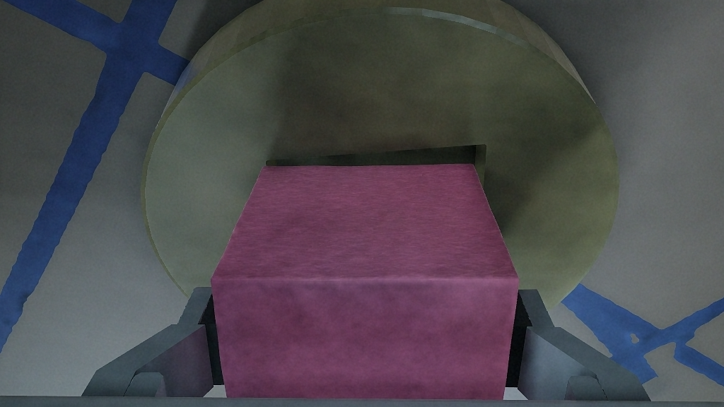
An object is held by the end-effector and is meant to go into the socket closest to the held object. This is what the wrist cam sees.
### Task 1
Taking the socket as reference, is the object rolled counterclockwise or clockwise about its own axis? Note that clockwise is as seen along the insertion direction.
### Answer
clockwise
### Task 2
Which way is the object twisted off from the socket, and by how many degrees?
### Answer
Clockwise, 4°
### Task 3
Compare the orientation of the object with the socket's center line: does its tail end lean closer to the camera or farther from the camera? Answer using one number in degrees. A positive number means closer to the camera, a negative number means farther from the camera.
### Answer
15
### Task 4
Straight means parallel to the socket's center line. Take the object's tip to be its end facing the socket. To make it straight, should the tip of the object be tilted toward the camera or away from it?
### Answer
The tip should be tilted 15° toward the camera.
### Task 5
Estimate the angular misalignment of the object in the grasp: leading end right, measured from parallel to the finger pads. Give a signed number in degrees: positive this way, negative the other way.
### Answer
0
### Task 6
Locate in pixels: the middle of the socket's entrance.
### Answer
(379, 233)
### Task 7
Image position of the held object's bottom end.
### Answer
(366, 255)
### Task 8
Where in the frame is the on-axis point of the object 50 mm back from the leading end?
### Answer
(366, 373)
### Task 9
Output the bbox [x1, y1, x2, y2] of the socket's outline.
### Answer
[261, 144, 486, 304]
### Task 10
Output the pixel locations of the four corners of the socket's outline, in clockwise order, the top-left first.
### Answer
(261, 159), (486, 144), (475, 294), (294, 304)
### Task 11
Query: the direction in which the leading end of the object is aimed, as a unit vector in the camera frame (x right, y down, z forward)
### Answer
[0.01, -0.44, 0.90]
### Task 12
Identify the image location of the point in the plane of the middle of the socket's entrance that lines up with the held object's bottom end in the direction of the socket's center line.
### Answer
(365, 233)
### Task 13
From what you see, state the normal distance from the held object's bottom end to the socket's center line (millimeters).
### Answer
4.2 mm
